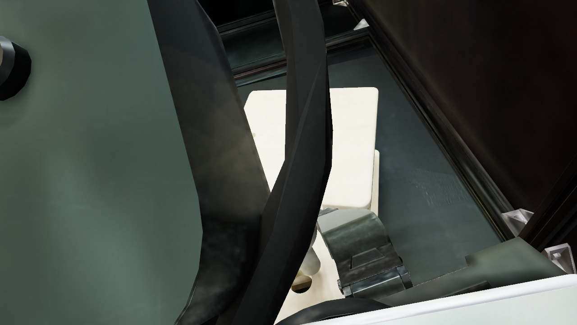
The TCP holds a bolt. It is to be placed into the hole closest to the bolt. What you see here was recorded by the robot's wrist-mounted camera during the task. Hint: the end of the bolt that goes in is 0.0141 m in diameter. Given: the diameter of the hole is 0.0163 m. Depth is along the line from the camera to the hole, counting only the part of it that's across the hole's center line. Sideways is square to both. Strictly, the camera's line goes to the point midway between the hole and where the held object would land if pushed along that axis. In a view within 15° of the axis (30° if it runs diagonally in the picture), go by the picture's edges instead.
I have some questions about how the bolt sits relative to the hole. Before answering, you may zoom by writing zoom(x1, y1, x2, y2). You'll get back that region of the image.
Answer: zoom(240, 220, 340, 320)
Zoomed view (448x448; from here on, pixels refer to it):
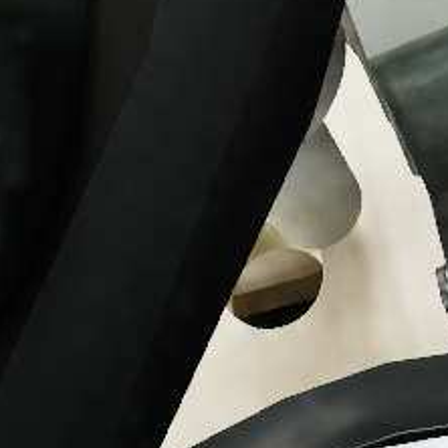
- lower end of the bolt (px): [317, 204]
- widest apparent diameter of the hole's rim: 109 px
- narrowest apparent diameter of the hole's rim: 103 px
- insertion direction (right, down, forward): [0.21, 0.62, 0.76]
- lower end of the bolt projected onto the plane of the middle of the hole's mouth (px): [329, 232]
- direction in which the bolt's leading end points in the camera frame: [0.33, 0.61, 0.72]
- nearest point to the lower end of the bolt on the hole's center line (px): [256, 247]
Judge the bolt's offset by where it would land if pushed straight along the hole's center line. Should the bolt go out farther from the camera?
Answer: No
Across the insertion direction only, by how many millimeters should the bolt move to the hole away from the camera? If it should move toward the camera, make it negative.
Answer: -2 mm
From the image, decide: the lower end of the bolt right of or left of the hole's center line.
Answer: right
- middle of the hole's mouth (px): [269, 273]
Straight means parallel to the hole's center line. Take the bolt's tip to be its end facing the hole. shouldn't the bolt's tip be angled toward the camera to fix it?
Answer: no
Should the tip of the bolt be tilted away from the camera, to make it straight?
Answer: Yes
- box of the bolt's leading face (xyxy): [273, 160, 362, 250]
